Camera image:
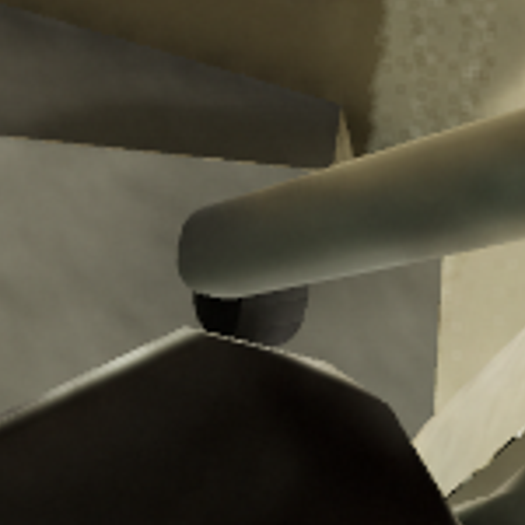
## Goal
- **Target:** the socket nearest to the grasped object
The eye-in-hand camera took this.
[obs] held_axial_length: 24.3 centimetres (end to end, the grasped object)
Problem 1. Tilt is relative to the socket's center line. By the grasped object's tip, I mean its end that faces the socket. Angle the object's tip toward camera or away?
toward
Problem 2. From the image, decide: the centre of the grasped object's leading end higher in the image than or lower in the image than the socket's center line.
higher
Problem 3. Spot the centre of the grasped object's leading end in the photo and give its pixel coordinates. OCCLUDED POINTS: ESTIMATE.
(218, 253)
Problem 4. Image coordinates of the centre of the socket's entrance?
(252, 286)
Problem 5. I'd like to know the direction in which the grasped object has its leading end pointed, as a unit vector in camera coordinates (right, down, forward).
[-0.23, 0.16, 0.96]
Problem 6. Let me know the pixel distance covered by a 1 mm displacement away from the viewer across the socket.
11.0
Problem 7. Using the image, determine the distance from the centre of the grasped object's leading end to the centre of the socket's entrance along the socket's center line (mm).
3 mm
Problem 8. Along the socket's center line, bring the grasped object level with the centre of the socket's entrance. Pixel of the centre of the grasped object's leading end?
(208, 255)
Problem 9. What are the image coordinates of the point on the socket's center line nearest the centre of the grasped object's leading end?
(262, 284)
